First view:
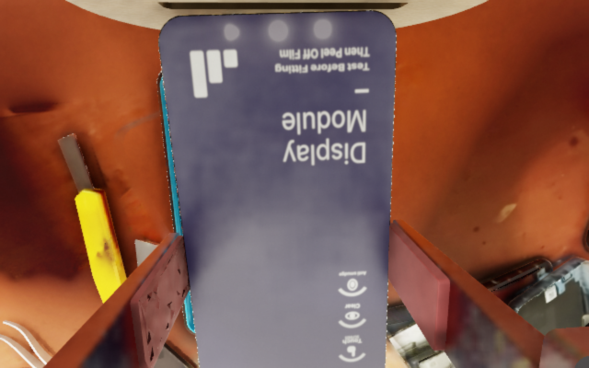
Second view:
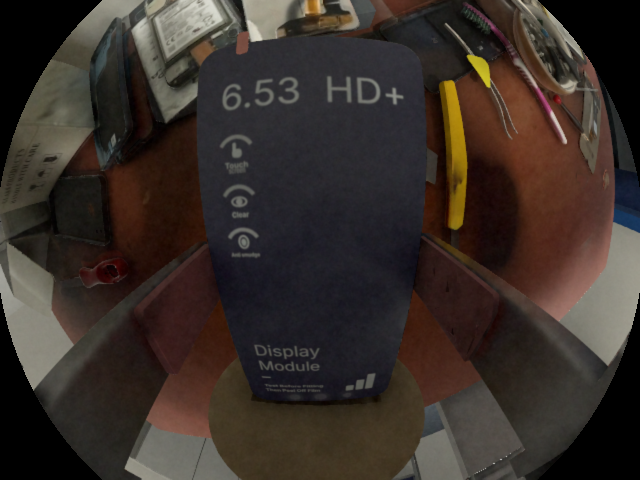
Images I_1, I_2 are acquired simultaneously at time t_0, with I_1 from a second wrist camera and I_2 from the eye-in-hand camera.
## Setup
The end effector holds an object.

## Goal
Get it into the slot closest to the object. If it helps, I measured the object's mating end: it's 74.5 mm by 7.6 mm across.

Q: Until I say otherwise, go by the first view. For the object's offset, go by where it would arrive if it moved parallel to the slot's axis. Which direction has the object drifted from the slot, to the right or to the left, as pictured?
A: It has drifted to the left.

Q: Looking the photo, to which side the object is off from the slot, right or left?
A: Left
